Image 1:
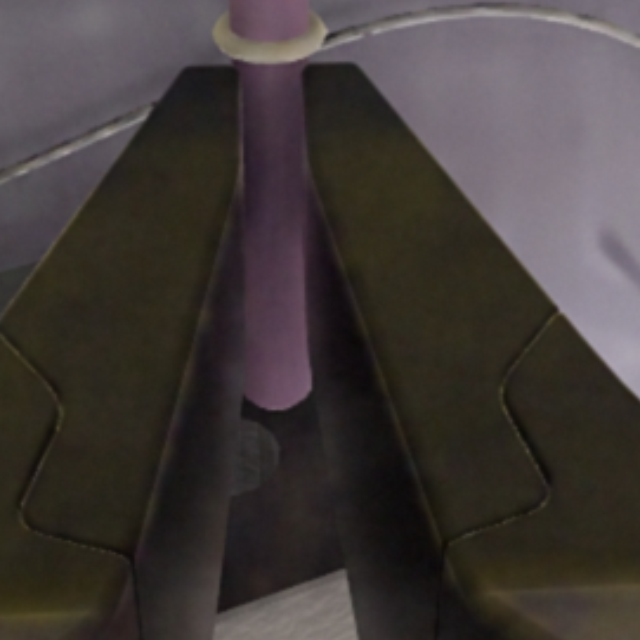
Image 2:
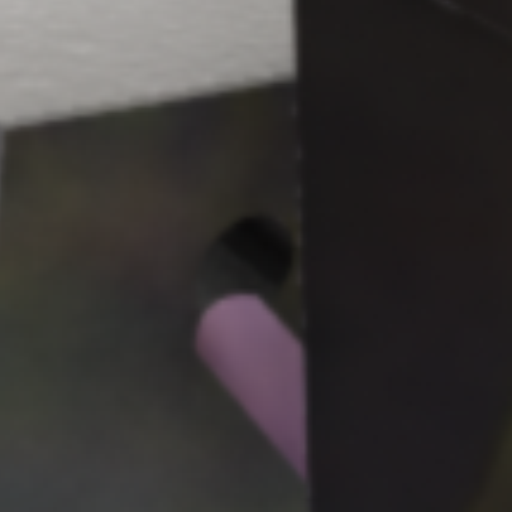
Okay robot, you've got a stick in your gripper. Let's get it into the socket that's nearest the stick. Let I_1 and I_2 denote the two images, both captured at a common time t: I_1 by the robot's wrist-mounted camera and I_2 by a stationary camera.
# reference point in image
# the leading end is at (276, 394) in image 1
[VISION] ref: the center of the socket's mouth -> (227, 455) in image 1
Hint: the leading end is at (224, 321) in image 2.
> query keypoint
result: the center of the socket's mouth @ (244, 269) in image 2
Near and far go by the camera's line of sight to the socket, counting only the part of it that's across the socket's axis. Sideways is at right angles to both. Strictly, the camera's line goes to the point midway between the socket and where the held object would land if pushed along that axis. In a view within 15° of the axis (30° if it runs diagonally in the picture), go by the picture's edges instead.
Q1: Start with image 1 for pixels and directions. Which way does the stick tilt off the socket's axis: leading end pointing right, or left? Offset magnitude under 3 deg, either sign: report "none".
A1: none
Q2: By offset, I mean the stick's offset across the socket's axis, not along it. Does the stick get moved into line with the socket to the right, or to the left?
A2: left
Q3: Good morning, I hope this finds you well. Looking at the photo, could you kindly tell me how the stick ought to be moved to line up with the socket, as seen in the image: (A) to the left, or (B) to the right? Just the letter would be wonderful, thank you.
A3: A
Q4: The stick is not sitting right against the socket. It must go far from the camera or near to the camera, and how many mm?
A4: Near to the camera, by 2.2 mm.
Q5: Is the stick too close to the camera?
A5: No.
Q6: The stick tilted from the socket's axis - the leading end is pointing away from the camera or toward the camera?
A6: toward
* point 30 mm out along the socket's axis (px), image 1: (207, 155)
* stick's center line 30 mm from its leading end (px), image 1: (270, 57)
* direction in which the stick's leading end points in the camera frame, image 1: [-0.02, 0.86, 0.51]
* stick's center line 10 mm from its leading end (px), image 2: (304, 412)
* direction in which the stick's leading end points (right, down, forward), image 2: [-0.42, -0.53, 0.74]
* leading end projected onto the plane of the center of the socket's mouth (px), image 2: (188, 290)
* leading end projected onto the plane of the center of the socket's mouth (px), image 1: (278, 432)
